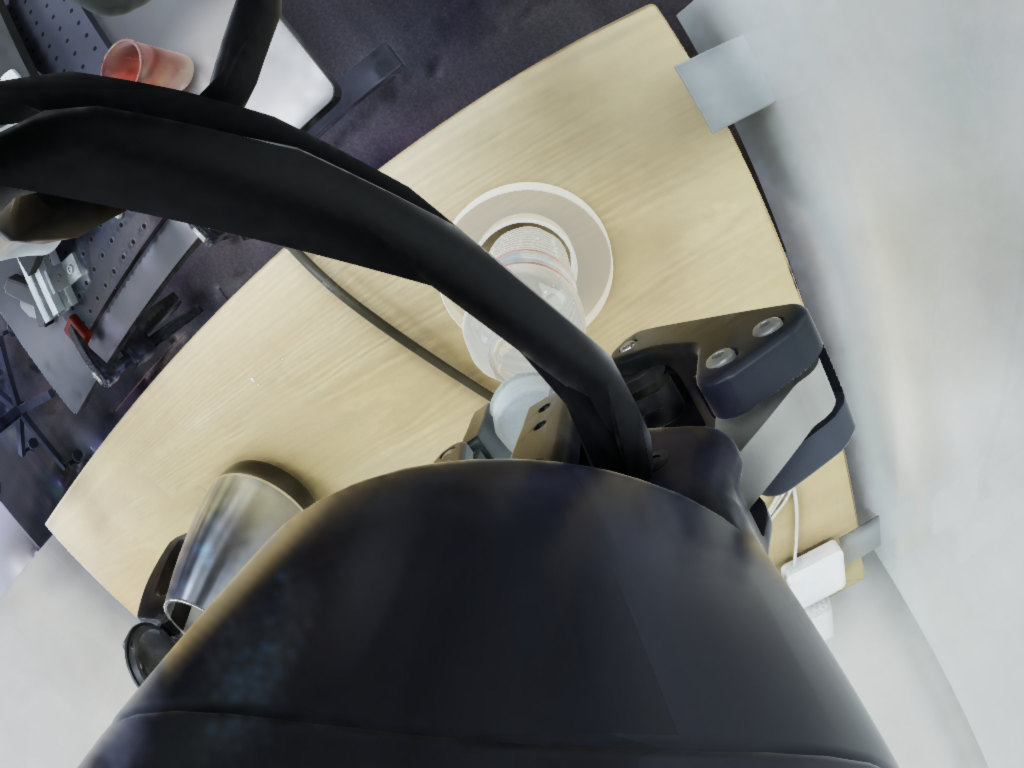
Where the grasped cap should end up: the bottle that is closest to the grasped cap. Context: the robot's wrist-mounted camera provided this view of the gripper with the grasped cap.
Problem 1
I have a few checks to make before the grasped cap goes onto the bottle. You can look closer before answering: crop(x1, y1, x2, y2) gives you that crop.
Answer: crop(460, 280, 650, 470)
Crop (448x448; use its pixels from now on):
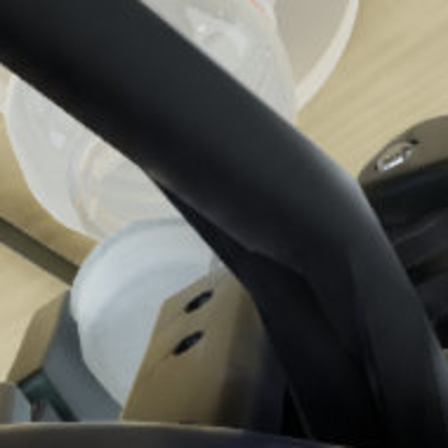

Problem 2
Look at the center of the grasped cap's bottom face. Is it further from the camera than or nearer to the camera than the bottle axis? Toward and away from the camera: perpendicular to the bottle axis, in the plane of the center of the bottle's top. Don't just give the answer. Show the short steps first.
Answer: Leading end at (167, 303), bottle at (145, 203)
Gap along the axis ≈ 42.9 mm
Pushed straight on, it lands at (170, 184)
Its miss has a component of 19.8 px nearer to the camera
Scale that way ≈ 5.03 px/mm
Offset = 19.8 / 5.03 = 3.9 mm
Final answer: nearer

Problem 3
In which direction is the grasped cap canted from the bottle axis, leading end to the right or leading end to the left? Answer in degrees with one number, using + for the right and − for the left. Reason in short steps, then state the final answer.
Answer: Leading end at (167, 303)
10 mm back along its center line: (175, 337)
If it were straight, that would be at (167, 339)
The difference has a component of 8.6 px to the right
At about 7.14 px/mm, that's 8.6 / 7.14 = 1.2 mm
Its tail end leans asin(1.2 / 10) = 7° that way, so its leading end points to the left
Final answer: -7

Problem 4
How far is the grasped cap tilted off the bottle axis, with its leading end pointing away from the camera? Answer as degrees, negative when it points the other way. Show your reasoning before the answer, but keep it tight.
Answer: If it were straight, the grasped cap would be seen about 30° from end-on
It's seen about 29° from end-on
Its tail end leans 30 - 29 = 1° nearer to the camera, so its leading end points further from the camera
Final answer: 1

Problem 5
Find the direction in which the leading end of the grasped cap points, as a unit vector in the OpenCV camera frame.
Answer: [-0.08, -0.43, 0.90]

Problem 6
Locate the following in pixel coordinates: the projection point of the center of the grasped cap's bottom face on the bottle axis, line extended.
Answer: (137, 325)
